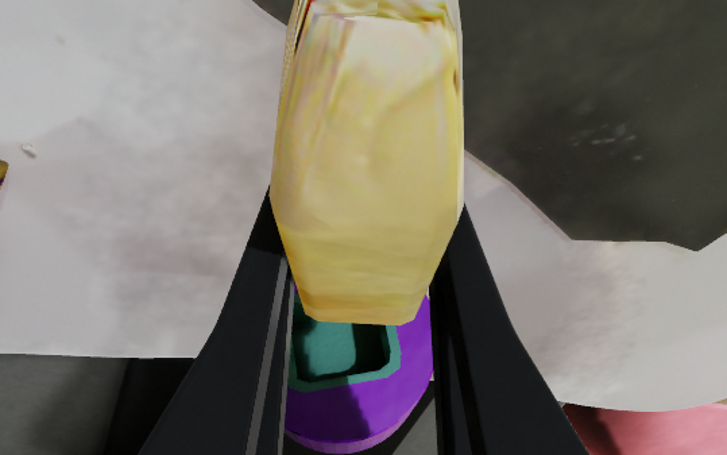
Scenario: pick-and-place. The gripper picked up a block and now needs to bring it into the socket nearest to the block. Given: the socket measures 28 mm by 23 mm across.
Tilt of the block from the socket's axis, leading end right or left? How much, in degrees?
Right, 0.3°
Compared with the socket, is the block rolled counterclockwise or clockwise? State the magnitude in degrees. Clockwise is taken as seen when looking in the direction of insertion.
Clockwise, 13.0°
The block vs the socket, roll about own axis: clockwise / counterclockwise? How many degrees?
Clockwise, 13.0°
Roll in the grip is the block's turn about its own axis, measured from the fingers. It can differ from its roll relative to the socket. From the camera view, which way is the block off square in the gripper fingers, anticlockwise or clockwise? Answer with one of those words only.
clockwise
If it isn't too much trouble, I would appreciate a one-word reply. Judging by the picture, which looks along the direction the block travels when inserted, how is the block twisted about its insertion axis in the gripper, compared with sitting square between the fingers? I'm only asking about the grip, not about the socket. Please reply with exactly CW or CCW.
CW
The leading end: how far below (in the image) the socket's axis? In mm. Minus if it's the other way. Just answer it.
-5
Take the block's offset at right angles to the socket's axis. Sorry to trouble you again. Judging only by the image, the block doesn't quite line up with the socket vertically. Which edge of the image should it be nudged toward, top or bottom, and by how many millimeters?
Bottom, 5 mm
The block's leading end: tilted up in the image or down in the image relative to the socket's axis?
Up
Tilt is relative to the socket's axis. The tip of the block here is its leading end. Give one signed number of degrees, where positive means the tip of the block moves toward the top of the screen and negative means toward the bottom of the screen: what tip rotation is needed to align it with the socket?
-2.9
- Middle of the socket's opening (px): (337, 335)
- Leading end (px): (361, 277)
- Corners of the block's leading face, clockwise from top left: (308, 229), (418, 235), (417, 327), (300, 321)
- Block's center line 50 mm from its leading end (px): (365, 207)
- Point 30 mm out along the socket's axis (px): (336, 309)
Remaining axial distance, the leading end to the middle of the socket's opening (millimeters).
Unclear when looking along the axis: about 34 to 56 mm. A side view would help.
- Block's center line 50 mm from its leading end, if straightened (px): (366, 193)
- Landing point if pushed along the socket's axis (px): (358, 317)
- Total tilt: 2.9°
